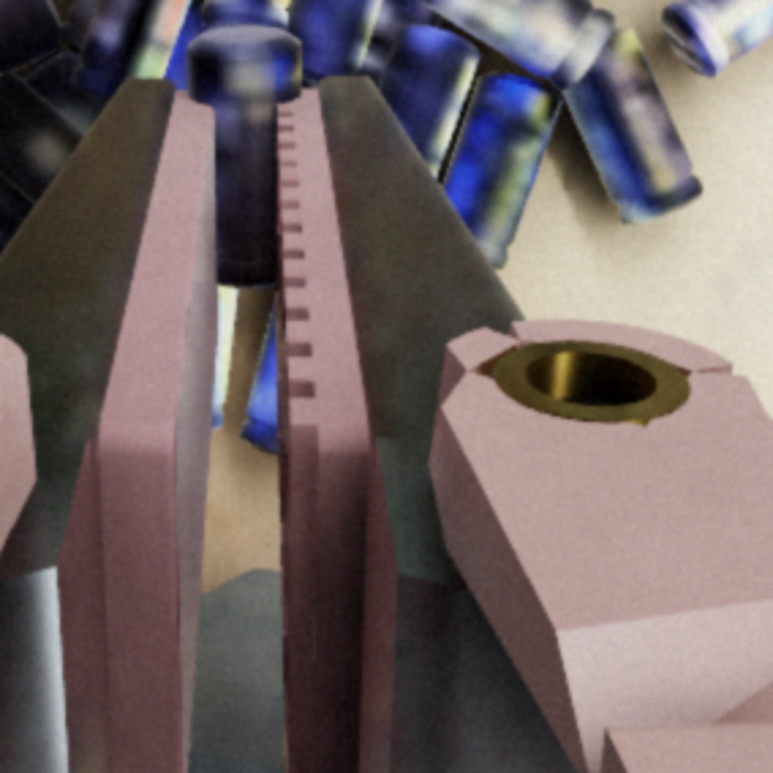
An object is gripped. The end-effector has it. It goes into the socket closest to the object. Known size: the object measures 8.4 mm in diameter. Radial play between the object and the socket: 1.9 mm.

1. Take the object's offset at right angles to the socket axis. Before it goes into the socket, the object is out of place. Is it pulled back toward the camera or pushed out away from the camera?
Pushed out

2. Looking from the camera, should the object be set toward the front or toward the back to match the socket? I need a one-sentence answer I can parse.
It should be set toward the front.

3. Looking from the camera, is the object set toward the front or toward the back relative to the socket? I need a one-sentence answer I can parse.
It is set toward the back.

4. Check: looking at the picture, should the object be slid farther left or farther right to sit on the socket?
Farther right

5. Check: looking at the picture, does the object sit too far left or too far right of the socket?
Too far left

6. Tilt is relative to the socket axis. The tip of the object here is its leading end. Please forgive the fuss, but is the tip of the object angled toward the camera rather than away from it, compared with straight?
No
